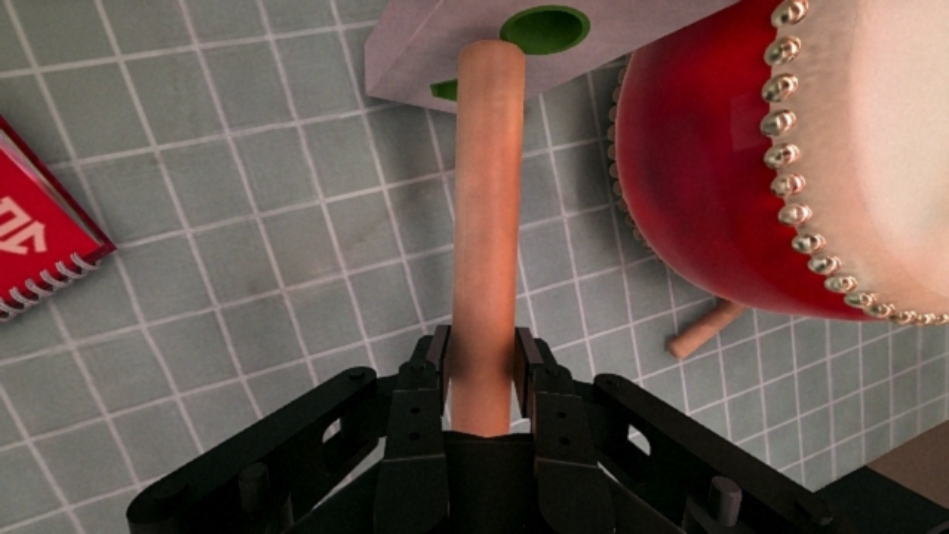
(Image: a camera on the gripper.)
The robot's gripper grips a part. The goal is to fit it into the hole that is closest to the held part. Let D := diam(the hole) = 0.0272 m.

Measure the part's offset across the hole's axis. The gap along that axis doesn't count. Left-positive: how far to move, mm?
-19 mm

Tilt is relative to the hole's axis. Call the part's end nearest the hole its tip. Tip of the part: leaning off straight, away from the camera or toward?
Toward

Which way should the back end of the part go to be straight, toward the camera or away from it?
Toward the camera, by 5°.

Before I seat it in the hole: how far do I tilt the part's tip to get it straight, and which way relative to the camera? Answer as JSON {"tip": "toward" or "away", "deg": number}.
{"tip": "away", "deg": 5}
